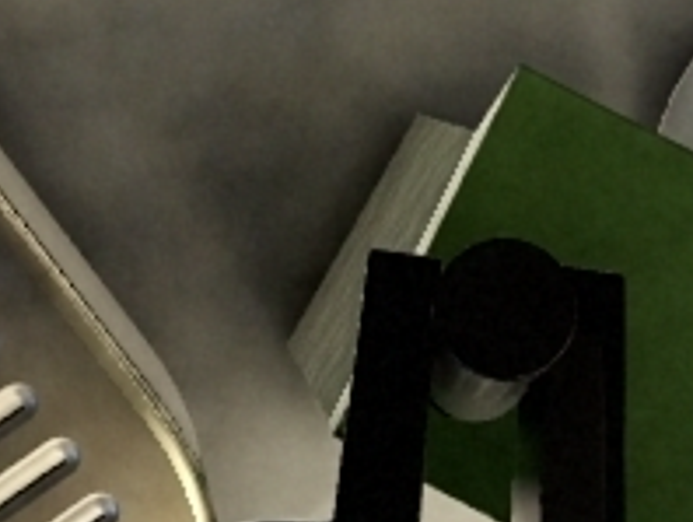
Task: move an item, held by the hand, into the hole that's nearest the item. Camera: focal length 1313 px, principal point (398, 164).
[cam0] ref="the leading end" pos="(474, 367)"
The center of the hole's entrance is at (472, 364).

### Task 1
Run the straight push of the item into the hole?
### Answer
No. Tilt the item's tail end 3° to the right and 7° toward the bottom of the picture, pivoting on its leading end. Then slide it straight in.
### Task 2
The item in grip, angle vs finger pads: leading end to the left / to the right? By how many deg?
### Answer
0°
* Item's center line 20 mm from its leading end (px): (487, 343)
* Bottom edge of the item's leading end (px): (475, 421)
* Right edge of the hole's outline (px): (529, 364)
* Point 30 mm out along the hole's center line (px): (508, 363)
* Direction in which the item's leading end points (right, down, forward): [-0.01, 0.27, 0.96]
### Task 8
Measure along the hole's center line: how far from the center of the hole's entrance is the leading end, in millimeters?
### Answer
Hard to tell when looking along the axis: probably 0 to 11 mm. A side view would settle it.
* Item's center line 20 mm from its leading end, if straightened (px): (497, 366)
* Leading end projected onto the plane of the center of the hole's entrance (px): (473, 367)
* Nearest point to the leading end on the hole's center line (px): (474, 364)
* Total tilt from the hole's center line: 7°
